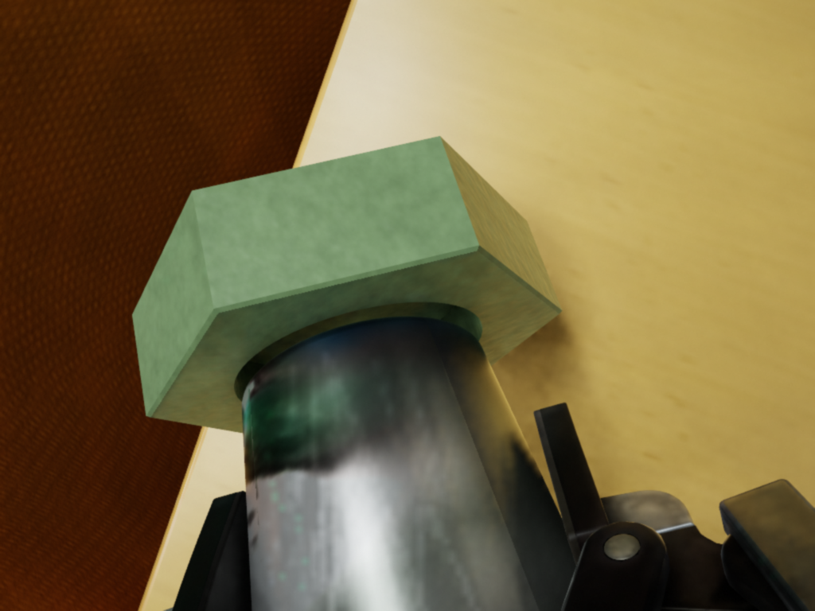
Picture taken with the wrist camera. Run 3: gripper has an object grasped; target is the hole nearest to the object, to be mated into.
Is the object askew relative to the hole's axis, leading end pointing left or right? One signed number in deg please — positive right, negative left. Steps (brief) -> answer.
Leading end at (362, 375)
30 mm back along its center line: (395, 507)
If it were straight, that would be at (398, 509)
The difference has a component of 1.8 px left
At about 4.95 px/mm, that's 1.8 / 4.95 = 0.4 mm
Its tail end leans asin(0.4 / 30) = 1° that way, so its leading end points right
Answer: 1
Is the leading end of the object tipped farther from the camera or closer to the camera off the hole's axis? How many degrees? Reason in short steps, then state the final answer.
If it were straight, the object would be seen about 70° from end-on
It's seen about 65° from end-on
Its tail end leans 70 - 65 = 5° closer to the camera, so its leading end points farther from the camera
Answer: Farther, 5 degrees
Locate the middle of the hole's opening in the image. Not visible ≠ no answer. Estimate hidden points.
(361, 364)
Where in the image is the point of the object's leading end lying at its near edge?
(347, 319)
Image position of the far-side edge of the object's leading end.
(374, 419)
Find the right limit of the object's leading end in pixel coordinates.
(477, 346)
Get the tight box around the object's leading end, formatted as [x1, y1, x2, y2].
[242, 311, 477, 427]
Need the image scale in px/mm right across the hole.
4.5
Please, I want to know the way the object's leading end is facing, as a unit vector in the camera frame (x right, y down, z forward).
[-0.25, -0.84, 0.49]
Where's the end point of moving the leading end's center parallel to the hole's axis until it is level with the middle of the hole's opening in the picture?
(359, 363)
